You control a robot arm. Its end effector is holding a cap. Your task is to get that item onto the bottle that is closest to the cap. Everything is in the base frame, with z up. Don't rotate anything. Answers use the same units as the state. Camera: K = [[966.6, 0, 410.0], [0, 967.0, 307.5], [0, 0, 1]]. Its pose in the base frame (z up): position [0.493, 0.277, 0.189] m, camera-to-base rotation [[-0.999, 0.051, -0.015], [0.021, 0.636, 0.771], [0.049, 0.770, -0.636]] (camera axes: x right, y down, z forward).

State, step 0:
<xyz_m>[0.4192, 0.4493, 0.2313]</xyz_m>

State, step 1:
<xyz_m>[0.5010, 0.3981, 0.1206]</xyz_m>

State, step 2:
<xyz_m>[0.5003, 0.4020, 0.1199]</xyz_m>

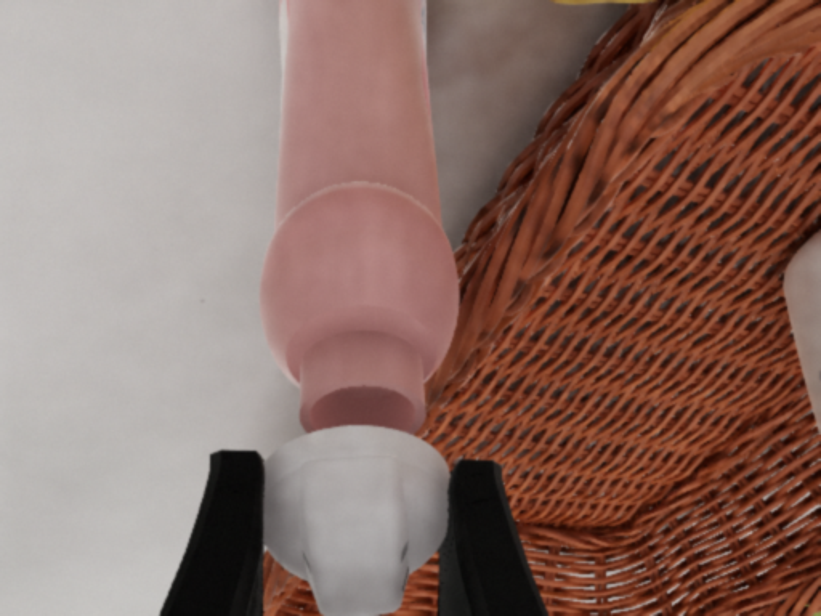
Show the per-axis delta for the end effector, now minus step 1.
[-0.0007, 0.0039, -0.0007]
